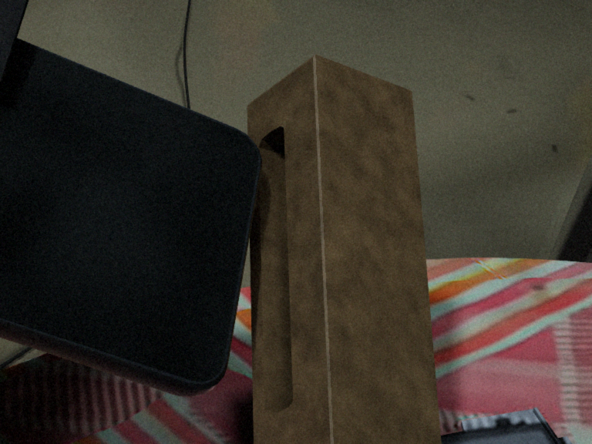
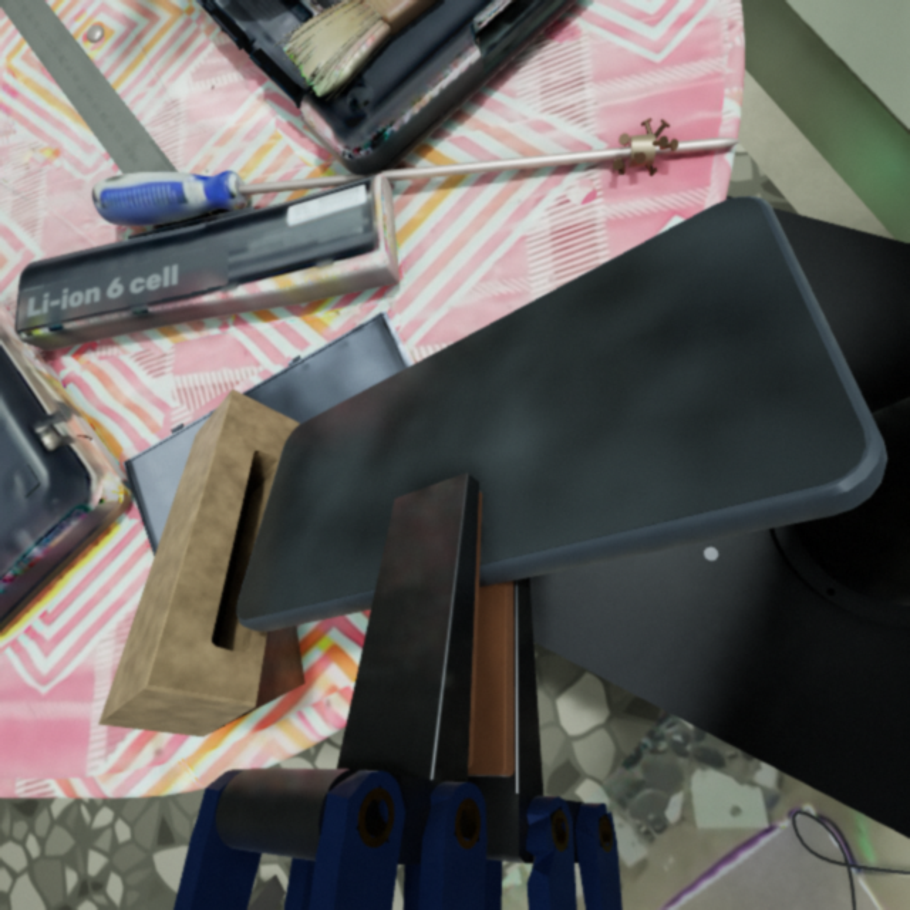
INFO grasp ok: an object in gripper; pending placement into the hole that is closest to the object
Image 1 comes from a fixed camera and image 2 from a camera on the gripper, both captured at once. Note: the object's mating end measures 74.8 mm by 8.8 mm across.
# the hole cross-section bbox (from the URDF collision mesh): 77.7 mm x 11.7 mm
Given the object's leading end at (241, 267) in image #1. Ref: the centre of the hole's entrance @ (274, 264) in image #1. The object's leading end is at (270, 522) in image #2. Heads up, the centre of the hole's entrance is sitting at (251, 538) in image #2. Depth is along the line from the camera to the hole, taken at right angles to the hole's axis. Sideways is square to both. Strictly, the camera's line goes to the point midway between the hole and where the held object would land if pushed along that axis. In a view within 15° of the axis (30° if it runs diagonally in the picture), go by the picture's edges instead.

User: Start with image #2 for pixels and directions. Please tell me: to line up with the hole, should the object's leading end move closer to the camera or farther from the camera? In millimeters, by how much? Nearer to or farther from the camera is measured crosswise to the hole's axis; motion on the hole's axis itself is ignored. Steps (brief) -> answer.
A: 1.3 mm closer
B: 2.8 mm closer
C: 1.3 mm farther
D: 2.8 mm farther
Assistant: Image #2: leading end at (270, 522), hole at (251, 538)
Image #1: leading end at (241, 267), hole at (274, 264)
Let g be the gap along the axis, d the offset away from image #2's camera, and s the offset downward in image #2
s ≈ 0.1 mm
In image #2 it looks 7.9 mm out along the axis: 0.62 g + 0.78 d = 7.9
In image #1 it looks 7.9 mm out along the axis: 0.84 g + 0.03 d + 0.55 s = 7.9
Solving: g = 9.2 mm, d = 2.8 mm
=> B
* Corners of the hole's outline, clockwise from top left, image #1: (258, 140), (283, 122), (293, 406), (264, 418)
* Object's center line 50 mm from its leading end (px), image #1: (54, 198)
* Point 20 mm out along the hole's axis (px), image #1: (208, 247)
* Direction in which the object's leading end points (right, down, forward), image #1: [0.87, 0.34, 0.35]
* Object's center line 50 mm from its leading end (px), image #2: (375, 481)
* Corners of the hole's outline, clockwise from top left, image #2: (254, 448), (282, 460), (248, 654), (210, 645)
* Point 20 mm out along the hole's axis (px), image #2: (282, 511)
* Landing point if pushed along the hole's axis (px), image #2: (257, 534)
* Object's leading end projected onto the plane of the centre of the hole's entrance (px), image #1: (271, 275)
